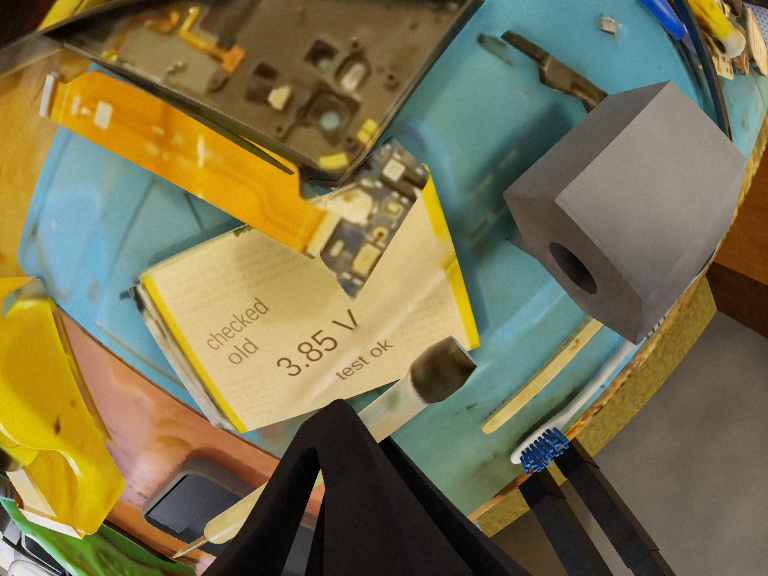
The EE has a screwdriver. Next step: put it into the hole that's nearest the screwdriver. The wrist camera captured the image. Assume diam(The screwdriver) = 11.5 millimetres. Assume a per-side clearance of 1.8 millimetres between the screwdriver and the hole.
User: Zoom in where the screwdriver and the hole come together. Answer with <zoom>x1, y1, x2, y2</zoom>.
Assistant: <zoom>320, 190, 690, 560</zoom>
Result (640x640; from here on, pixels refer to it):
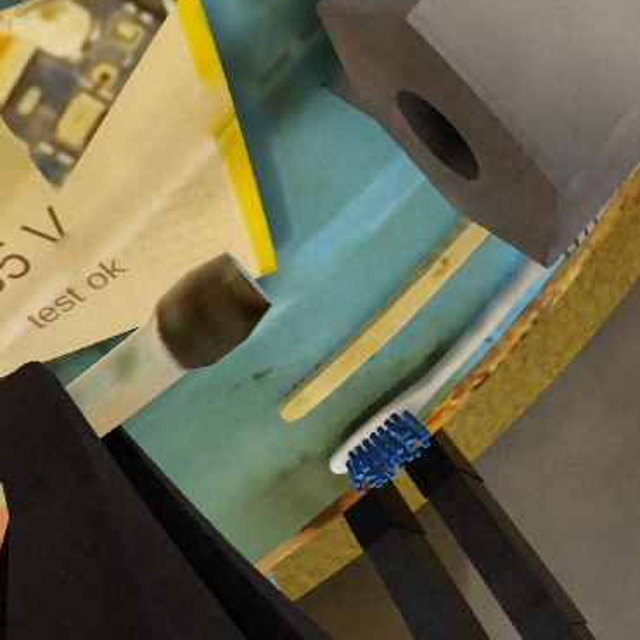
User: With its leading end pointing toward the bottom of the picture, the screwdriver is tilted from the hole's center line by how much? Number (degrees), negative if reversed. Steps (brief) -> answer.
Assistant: Leading end at (249, 277)
20 mm back along its center line: (131, 375)
If it were straight, that would be at (131, 374)
The difference has a component of 0.7 px toward the bottom of the picture
At about 7.57 px/mm, that's 0.7 / 7.57 = 0.1 mm
Its tail end leans asin(0.1 / 20) = 0° that way
Answer: 0
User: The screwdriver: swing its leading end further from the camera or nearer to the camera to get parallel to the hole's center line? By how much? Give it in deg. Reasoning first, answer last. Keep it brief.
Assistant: If it were straight, the screwdriver would be seen about 95° from end-on
It's seen about 94° from end-on
Its tail end leans 95 - 94 = 1° nearer to the camera, so its leading end points further from the camera
Answer: 1° nearer
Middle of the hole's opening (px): (437, 136)
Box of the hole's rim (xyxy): [396, 90, 479, 180]
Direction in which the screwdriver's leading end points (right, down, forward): [0.73, -0.67, -0.12]
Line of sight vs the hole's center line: 73°
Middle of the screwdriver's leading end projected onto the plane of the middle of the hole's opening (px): (422, 117)
